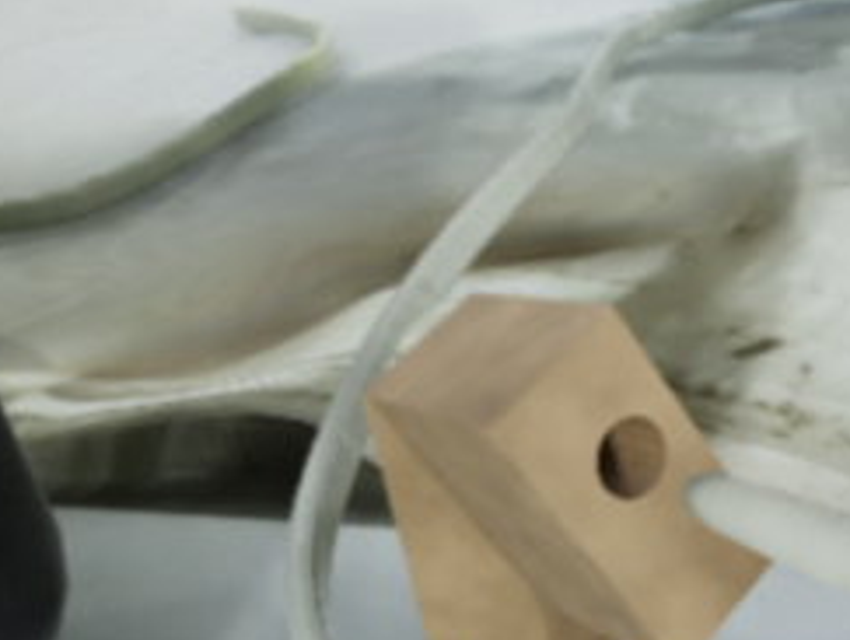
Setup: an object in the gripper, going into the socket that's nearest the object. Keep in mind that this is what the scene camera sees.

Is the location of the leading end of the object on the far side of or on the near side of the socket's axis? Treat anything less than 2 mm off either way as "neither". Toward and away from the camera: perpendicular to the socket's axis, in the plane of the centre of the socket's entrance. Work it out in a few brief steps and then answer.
Leading end at (692, 489), socket at (632, 458)
Gap along the axis ≈ 0.9 mm
Pushed straight in, it lands at (688, 488)
Its miss has a component of 61.6 px to the far side
Scale that way ≈ 6.33 px/mm
Offset = 61.6 / 6.33 = 9.7 mm
Answer: Far side
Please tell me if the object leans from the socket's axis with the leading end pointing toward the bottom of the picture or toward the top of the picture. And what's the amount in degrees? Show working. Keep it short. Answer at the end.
Leading end at (692, 489)
20 mm back along its center line: (797, 535)
If it were straight, that would be at (797, 520)
The difference has a component of 14.5 px toward the bottom of the picture
At about 8.8 px/mm, that's 14.5 / 8.8 = 1.6 mm
Its rear end leans asin(1.6 / 20) = 5° that way, so its leading end points toward the top of the picture
Answer: 5° up
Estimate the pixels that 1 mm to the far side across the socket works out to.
6.6
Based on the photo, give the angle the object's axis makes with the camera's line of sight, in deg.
41
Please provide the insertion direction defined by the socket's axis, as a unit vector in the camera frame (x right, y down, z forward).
[-0.61, -0.10, 0.79]
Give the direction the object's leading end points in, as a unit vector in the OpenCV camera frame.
[-0.61, -0.19, 0.77]
